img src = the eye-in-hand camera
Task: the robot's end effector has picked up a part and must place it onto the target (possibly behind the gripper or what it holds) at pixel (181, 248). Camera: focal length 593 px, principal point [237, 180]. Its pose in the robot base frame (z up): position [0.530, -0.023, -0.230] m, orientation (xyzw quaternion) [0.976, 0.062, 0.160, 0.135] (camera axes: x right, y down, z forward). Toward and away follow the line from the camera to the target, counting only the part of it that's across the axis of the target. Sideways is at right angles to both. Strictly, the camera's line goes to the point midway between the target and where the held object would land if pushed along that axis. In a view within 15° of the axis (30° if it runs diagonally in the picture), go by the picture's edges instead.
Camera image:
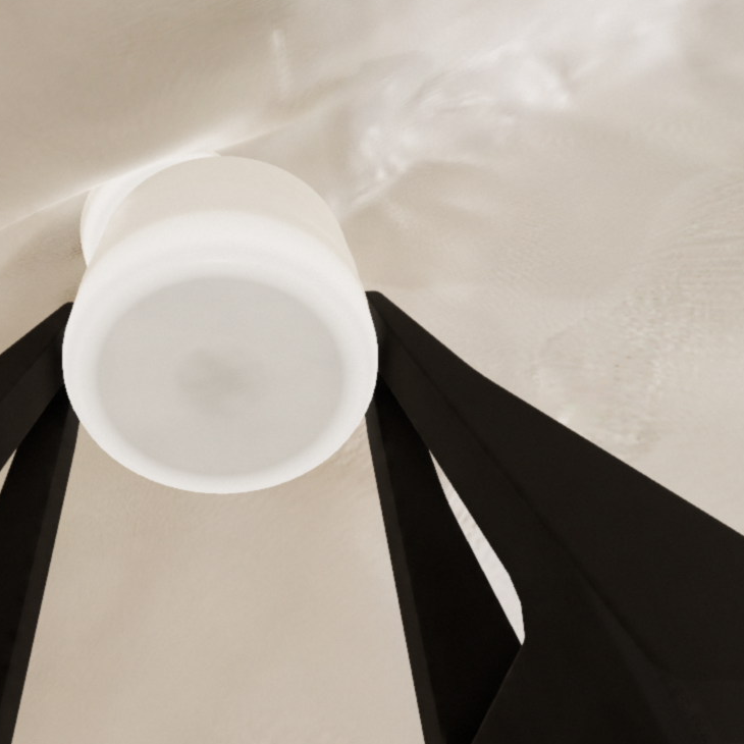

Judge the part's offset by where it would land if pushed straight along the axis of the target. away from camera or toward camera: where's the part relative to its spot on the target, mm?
toward camera, 9 mm

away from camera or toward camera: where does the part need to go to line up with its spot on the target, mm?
away from camera, 9 mm

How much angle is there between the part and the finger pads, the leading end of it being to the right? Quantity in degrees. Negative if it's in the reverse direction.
0

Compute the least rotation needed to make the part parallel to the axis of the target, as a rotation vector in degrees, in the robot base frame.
[-7, 16, 0]

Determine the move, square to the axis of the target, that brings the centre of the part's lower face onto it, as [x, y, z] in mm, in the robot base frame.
[0.8, -10.7, 0.0]

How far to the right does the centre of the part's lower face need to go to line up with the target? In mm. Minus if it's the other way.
-6

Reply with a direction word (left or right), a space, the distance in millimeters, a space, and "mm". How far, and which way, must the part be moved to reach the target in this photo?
left 6 mm

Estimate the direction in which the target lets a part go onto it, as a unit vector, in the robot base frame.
[0.00, 0.00, -1.00]

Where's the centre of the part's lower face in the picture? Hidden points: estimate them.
[223, 273]

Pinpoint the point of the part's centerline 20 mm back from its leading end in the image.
[221, 329]

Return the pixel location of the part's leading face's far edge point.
[274, 365]

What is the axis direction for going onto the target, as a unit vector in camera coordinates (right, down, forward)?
[-0.29, -0.28, 0.91]

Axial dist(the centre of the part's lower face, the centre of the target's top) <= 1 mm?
no

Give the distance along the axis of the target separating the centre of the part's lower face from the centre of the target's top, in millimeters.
40

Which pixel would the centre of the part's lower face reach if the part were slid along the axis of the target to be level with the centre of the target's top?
[184, 212]

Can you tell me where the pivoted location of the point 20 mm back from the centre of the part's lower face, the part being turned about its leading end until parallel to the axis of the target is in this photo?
[253, 320]

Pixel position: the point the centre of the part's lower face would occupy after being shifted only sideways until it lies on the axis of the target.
[219, 318]
